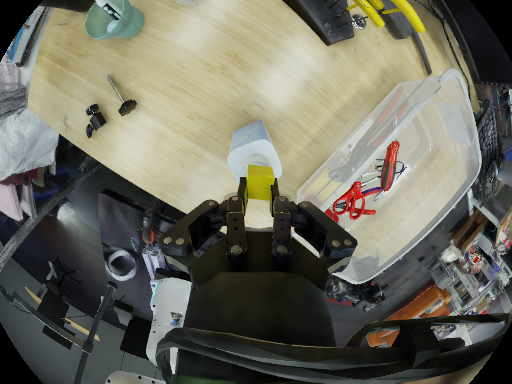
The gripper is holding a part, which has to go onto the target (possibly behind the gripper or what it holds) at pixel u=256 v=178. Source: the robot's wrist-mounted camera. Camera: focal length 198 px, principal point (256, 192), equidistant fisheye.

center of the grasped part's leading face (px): (258, 176)
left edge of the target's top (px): (238, 180)
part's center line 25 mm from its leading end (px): (259, 188)
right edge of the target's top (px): (274, 176)
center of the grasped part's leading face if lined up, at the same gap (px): (256, 179)
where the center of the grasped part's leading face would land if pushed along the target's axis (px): (258, 175)
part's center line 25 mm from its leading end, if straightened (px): (259, 188)

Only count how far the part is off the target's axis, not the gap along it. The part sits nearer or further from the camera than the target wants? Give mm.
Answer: Nearer, 3.7 mm.

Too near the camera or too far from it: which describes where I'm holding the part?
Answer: Too near the camera.

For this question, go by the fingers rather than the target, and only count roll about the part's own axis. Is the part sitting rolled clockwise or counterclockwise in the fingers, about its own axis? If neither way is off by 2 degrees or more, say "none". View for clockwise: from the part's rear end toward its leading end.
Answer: clockwise

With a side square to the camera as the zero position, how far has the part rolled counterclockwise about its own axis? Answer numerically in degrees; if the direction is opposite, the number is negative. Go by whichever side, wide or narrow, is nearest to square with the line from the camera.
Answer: -14
